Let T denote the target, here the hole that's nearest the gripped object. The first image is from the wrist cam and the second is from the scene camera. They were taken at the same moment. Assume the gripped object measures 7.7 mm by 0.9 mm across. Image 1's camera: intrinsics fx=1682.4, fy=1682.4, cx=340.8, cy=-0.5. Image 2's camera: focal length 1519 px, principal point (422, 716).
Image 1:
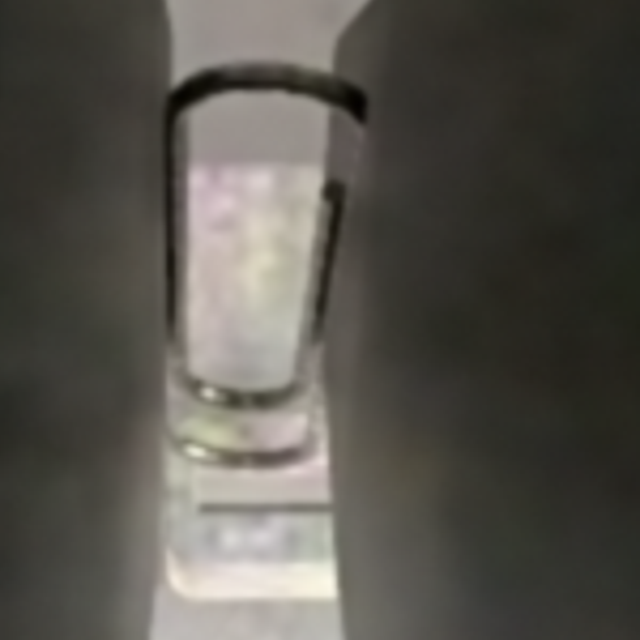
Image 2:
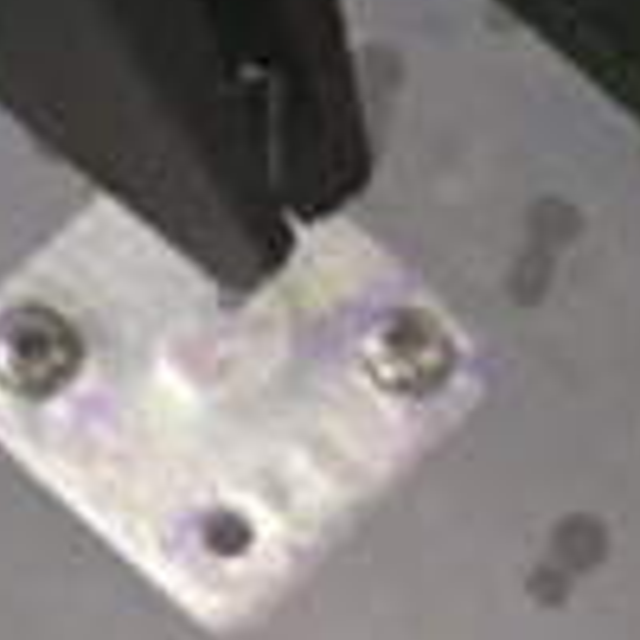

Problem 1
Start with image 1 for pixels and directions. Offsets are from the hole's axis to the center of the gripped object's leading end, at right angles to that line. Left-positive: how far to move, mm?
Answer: -3 mm
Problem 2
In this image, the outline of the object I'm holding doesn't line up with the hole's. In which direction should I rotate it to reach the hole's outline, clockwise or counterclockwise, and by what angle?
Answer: Counterclockwise, 5.9°.
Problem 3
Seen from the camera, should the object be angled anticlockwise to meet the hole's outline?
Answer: Yes
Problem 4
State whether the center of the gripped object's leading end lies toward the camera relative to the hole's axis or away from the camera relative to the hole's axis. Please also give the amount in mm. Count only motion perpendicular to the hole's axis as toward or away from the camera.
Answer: 0 mm
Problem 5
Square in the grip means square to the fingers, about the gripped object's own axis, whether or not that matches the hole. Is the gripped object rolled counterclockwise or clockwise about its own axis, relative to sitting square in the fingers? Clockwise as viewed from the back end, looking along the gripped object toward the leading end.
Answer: Clockwise
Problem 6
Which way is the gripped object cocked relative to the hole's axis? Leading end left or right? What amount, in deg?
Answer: 0.8° left
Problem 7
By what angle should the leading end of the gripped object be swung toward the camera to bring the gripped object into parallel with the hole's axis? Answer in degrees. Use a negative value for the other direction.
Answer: -0.2
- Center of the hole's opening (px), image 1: (303, 487)
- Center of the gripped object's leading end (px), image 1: (234, 462)
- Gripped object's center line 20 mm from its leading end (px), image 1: (247, 282)
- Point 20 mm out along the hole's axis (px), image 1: (327, 319)
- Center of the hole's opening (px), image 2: (221, 326)
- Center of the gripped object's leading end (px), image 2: (249, 297)
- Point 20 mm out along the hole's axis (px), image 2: (219, 212)
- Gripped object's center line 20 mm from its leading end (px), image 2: (250, 181)
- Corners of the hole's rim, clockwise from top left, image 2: (175, 353), (248, 283), (266, 299), (193, 369)
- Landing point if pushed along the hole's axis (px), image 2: (249, 307)
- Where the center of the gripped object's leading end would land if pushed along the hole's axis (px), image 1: (233, 475)
